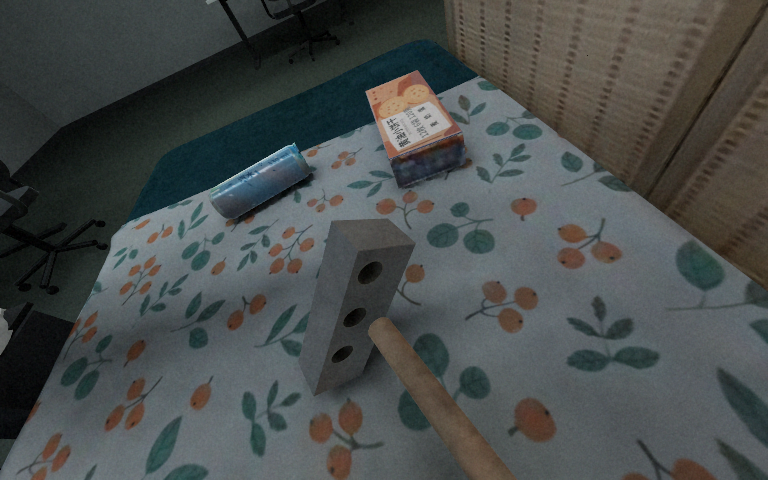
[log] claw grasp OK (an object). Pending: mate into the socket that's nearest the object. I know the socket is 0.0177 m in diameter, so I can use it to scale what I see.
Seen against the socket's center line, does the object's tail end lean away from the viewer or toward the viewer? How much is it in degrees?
Toward, 1.3°
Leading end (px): [376, 323]
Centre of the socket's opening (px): [355, 317]
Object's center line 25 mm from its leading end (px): [399, 353]
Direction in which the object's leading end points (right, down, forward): [-0.56, -0.53, 0.64]
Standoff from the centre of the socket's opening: 14.7 mm
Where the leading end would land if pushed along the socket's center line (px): [364, 307]
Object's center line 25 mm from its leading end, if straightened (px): [399, 354]
